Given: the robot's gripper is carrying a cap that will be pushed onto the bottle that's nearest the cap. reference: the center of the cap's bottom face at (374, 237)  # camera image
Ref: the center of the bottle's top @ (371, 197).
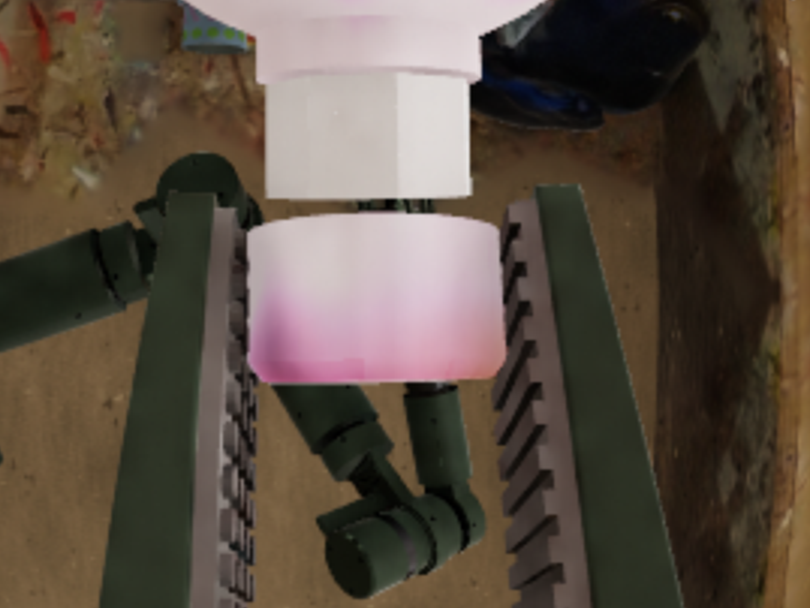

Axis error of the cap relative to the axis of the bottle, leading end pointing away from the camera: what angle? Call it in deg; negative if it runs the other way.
14
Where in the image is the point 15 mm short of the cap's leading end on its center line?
(377, 373)
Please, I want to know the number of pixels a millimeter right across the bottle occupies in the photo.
9.3
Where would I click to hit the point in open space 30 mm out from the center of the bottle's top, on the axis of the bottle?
(376, 463)
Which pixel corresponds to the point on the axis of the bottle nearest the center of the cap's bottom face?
(371, 238)
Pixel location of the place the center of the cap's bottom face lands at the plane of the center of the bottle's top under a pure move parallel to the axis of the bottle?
(373, 197)
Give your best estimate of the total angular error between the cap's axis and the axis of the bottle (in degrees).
14 deg
